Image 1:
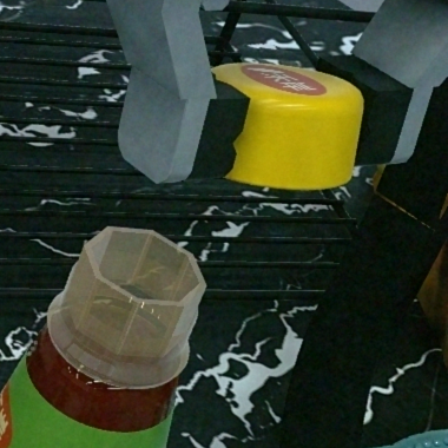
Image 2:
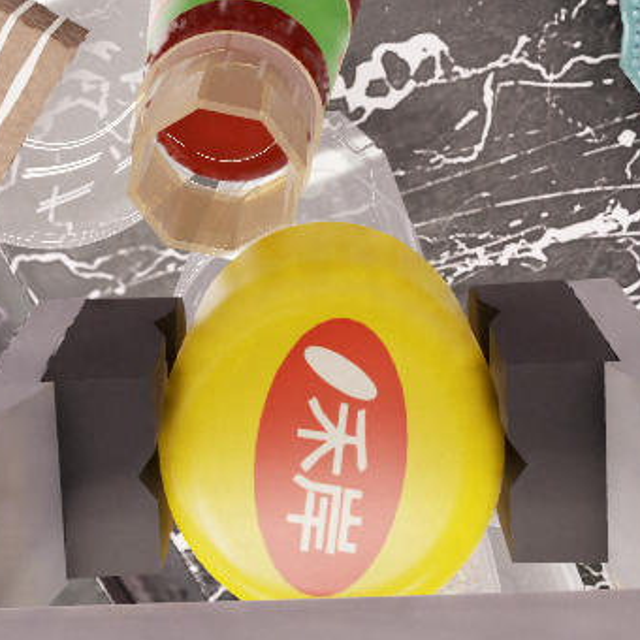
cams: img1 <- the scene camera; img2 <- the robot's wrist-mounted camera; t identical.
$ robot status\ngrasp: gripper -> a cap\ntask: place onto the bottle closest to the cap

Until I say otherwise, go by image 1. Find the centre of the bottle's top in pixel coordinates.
(145, 265)
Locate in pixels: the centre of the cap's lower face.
(269, 165)
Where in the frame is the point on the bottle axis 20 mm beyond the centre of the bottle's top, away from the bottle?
(176, 186)
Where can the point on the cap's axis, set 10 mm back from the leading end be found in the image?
(277, 115)
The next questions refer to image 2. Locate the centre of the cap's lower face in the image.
(329, 368)
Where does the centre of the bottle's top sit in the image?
(215, 181)
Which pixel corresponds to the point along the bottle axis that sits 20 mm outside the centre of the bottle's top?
(195, 276)
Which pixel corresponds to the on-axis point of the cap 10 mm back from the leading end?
(330, 414)
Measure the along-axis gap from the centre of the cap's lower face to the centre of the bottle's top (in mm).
28.1 mm
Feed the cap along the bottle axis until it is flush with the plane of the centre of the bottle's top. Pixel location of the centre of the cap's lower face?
(326, 214)
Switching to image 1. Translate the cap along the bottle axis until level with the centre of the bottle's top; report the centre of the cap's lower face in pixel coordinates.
(221, 276)
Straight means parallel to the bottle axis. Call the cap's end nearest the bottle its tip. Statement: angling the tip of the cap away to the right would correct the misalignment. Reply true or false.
false
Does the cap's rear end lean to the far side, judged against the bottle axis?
Yes
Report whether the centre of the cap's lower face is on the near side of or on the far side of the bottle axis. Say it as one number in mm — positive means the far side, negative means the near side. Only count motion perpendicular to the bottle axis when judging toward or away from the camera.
6.5
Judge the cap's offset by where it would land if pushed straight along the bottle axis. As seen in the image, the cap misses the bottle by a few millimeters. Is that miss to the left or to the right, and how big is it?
To the right, 14.9 mm
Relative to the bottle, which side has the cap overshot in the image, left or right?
Right
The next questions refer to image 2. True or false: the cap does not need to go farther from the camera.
True
